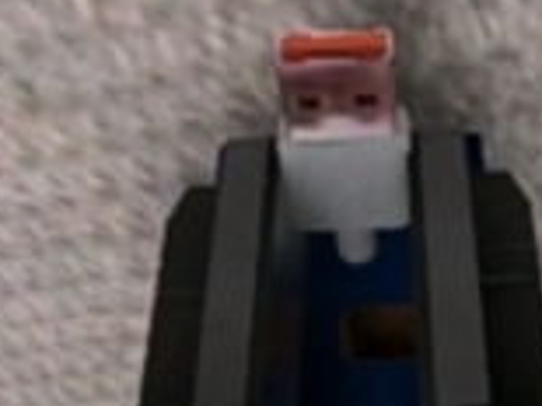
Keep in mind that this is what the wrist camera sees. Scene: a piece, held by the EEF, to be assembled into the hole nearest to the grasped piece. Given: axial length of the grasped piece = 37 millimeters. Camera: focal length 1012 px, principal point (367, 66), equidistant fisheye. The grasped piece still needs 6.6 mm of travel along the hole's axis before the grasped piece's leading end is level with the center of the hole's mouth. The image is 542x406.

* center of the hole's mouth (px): (405, 333)
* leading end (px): (357, 248)
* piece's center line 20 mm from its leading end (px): (345, 151)
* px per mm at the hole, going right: 7.7
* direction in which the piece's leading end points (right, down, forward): [0.06, 0.70, 0.71]
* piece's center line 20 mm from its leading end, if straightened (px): (348, 151)
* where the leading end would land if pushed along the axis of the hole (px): (360, 276)
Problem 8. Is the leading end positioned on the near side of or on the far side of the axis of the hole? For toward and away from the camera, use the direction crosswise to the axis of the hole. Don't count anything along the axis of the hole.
far side
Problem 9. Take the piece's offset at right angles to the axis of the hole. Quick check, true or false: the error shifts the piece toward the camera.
False
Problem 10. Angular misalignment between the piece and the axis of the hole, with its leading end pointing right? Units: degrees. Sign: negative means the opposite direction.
1
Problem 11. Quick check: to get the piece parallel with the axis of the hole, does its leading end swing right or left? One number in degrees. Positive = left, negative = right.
1
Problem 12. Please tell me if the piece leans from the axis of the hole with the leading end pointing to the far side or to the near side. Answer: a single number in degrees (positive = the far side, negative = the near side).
0
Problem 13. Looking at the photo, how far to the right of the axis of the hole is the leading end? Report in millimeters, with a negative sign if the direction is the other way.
-5.5
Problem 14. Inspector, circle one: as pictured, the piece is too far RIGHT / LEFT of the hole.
Left
